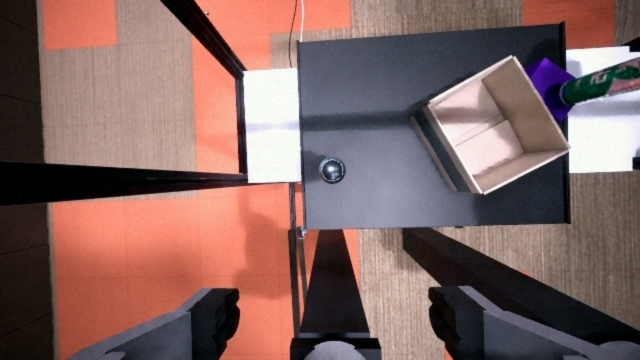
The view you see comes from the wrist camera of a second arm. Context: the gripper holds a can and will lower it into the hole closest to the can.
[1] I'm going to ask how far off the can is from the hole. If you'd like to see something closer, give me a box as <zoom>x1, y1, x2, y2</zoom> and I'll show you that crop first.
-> <zoom>480, 0, 640, 160</zoom>
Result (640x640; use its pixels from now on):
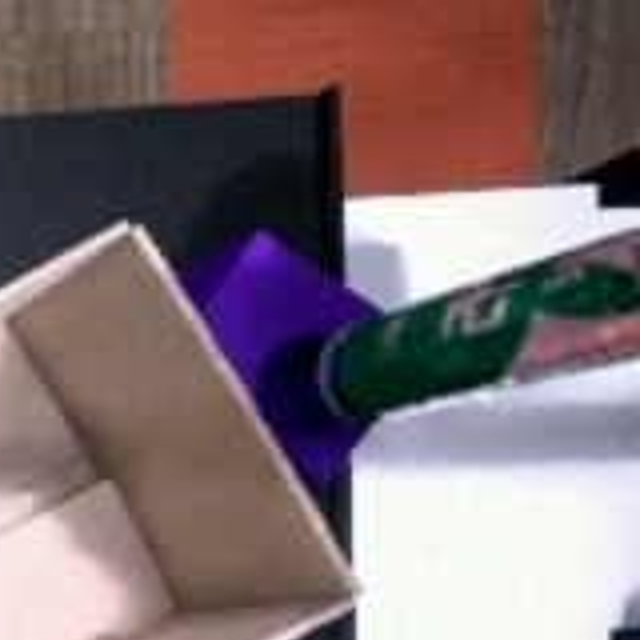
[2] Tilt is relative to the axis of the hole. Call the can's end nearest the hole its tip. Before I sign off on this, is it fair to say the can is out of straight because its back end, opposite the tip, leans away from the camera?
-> Yes
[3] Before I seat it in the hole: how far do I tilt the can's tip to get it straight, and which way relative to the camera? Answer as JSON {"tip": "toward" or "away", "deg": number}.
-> {"tip": "away", "deg": 7}
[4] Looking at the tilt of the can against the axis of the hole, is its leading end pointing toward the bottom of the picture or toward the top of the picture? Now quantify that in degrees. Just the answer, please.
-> 5° up
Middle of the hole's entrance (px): (310, 386)
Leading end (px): (361, 373)
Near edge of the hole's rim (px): (259, 404)
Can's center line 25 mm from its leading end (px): (432, 353)
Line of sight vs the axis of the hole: 49°
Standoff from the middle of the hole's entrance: 24 mm
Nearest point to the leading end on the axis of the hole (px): (364, 367)
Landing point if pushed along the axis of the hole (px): (307, 392)
